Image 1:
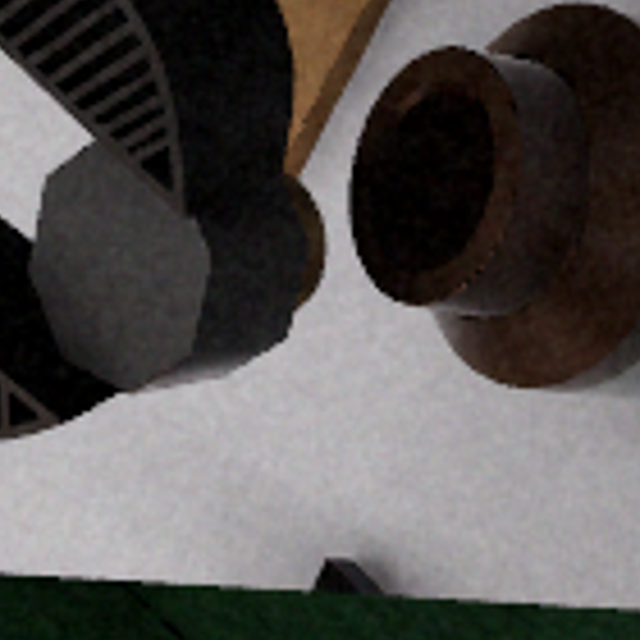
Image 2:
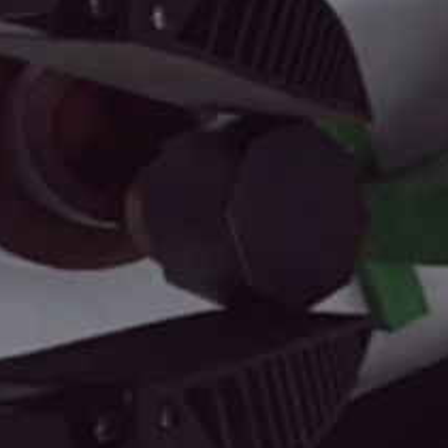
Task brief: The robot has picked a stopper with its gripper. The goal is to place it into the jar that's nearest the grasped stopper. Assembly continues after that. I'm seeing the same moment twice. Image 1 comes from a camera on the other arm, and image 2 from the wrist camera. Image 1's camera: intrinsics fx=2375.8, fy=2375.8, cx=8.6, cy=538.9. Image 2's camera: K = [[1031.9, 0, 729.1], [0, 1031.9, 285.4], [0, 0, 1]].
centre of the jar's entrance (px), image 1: [429, 176]

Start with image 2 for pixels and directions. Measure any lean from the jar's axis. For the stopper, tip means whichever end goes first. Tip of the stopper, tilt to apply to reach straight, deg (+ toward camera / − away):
-17.1°

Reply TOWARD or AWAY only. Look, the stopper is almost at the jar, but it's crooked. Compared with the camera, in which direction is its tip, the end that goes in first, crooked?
TOWARD
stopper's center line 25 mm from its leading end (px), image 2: [287, 215]
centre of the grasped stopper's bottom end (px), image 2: [174, 212]
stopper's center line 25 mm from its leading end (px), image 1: [138, 261]
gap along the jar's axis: 17.1 mm
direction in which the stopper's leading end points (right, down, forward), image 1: [0.73, -0.17, 0.66]
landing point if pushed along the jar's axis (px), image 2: [131, 211]
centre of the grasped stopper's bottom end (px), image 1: [271, 243]
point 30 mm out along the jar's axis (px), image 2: [209, 125]
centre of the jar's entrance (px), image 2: [130, 133]
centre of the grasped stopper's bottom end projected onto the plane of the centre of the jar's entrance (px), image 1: [374, 258]

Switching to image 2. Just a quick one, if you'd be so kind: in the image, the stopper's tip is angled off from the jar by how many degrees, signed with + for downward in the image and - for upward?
-2.6°

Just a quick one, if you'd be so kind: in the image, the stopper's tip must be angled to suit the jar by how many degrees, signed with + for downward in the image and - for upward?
+2.6°

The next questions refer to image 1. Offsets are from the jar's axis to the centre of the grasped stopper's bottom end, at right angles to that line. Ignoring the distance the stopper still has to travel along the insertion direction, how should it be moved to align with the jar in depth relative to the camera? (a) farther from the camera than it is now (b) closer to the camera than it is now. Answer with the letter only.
b
